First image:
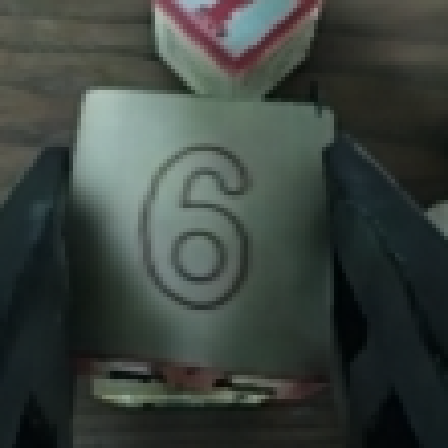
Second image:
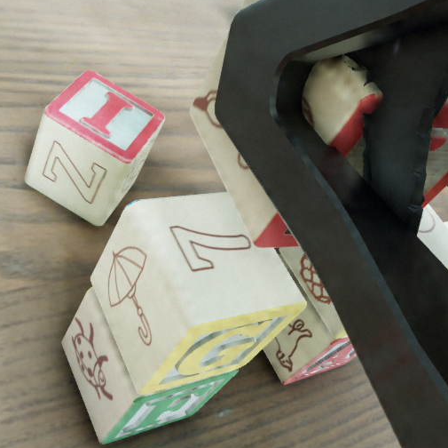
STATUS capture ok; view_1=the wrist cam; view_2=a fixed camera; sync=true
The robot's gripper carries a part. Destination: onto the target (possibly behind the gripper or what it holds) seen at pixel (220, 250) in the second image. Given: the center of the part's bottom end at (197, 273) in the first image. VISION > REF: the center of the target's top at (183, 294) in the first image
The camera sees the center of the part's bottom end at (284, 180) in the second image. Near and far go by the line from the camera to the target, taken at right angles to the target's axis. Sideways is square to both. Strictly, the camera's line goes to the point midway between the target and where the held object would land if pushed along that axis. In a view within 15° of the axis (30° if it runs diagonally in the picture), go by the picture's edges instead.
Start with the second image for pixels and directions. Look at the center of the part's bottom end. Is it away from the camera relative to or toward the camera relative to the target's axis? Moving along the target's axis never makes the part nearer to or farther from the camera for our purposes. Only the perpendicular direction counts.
Away
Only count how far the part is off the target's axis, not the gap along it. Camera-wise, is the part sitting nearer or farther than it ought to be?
farther
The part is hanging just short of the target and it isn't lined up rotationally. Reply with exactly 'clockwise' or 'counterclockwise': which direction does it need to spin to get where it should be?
counterclockwise
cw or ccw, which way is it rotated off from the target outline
cw
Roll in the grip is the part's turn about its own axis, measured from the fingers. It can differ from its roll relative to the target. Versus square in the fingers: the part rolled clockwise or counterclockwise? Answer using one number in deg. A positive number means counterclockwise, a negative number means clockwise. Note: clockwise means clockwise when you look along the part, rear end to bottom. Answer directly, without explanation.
-7.8
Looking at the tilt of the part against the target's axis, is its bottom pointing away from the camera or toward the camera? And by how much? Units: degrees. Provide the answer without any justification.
Toward, 0.7°
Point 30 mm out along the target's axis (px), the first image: (180, 259)
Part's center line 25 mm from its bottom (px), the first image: (197, 230)
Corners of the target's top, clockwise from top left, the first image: (99, 204), (265, 202), (278, 394), (93, 395)
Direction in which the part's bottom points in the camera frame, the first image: [0.04, 0.46, 0.89]
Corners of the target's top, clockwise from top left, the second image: (129, 198), (242, 188), (311, 303), (193, 329)
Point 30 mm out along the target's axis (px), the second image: (301, 142)
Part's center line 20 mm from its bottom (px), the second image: (351, 88)
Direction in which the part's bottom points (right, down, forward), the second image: [-0.33, 0.59, 0.74]
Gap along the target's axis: 0.021 m
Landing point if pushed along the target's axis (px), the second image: (230, 250)
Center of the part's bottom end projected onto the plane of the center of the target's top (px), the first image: (197, 296)
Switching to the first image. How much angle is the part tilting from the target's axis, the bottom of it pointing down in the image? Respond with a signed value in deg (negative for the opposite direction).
+1.1
